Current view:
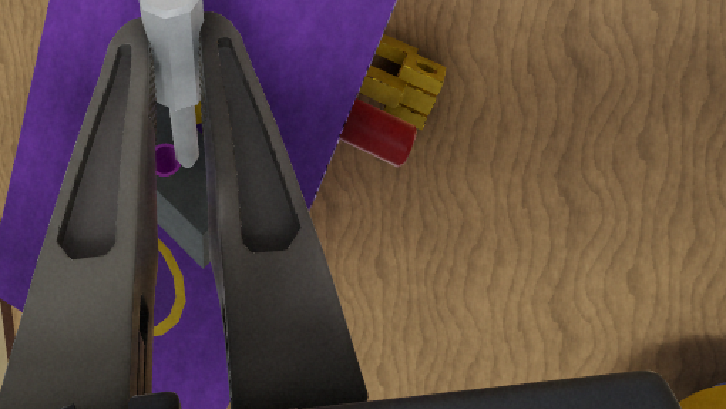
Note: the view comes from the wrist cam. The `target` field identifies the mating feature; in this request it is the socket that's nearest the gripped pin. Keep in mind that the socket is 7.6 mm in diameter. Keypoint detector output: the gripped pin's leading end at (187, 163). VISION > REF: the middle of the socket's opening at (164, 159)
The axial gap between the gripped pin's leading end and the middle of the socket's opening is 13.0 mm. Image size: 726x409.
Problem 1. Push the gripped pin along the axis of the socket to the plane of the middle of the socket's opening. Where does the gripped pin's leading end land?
(189, 179)
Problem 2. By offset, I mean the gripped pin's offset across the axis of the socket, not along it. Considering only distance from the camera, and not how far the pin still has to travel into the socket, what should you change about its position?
Move it farther from the camera
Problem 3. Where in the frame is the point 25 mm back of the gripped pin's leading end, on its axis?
(181, 105)
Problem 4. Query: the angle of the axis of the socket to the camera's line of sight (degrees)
20.1
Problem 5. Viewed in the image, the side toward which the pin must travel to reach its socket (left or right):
Left
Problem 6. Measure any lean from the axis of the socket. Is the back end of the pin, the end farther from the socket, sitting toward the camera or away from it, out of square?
Away from it
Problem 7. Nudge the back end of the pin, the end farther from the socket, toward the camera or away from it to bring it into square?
Toward the camera
